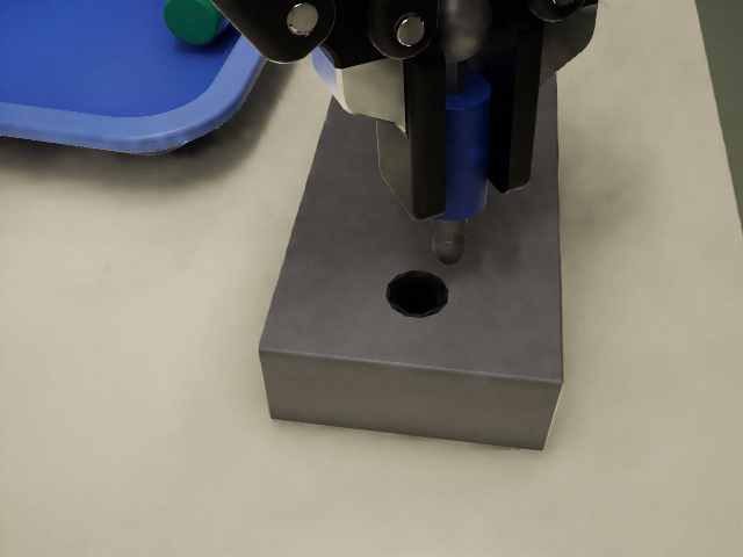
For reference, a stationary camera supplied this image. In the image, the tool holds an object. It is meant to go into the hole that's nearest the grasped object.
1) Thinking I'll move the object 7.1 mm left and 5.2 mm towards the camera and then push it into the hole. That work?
No. Swing the object's tail end 3.3° right and 4.4° towards the camera, pivoting on its lower end. Then make that move, and guide it straight in.
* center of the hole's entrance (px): (417, 293)
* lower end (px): (449, 258)
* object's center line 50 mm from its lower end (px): (451, 69)
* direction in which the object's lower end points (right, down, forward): [0.06, 0.73, 0.68]
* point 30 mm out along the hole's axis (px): (422, 201)
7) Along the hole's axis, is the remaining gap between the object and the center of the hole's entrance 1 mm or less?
no
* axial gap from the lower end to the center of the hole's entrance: 7.6 mm
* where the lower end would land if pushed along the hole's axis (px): (447, 279)
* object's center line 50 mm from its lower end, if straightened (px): (466, 80)
